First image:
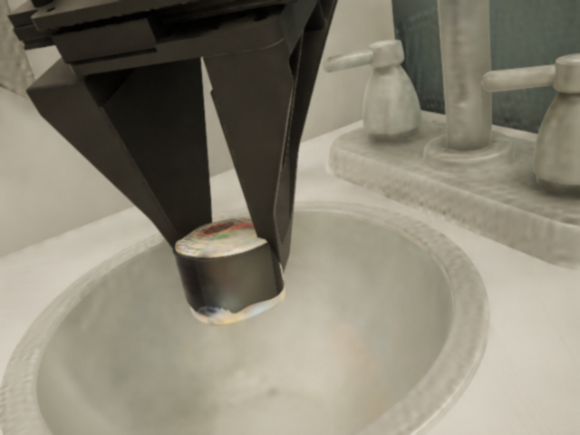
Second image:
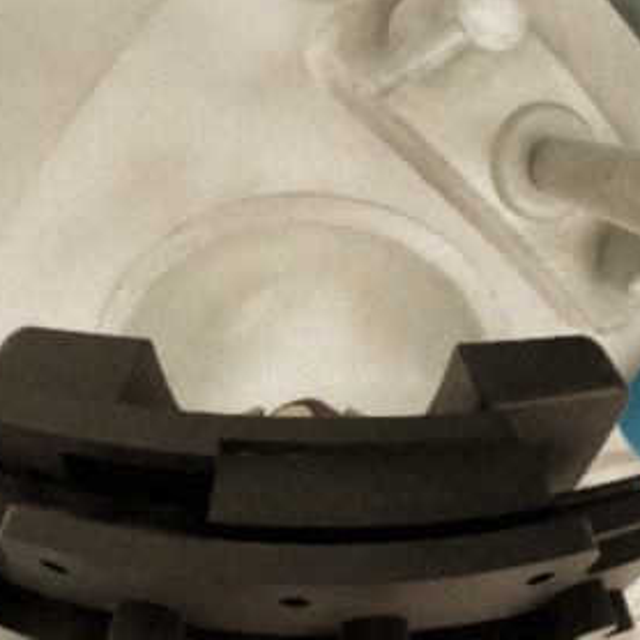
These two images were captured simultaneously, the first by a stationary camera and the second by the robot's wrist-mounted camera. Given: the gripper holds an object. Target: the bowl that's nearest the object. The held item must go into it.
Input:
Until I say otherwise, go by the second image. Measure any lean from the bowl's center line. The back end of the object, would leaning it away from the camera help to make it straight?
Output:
Yes

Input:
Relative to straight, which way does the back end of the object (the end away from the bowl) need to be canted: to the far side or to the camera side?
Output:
Far side

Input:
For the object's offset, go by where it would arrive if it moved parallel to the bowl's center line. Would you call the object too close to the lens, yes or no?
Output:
No

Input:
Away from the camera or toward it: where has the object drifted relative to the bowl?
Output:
Away from it

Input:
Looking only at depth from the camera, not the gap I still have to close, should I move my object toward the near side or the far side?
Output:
Toward the near side.

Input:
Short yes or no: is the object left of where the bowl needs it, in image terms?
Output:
No

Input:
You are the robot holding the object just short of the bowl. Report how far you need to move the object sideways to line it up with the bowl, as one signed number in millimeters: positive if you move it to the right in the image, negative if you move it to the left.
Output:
-2 mm

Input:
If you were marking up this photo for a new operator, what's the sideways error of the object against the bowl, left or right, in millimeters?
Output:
Right, 2 mm
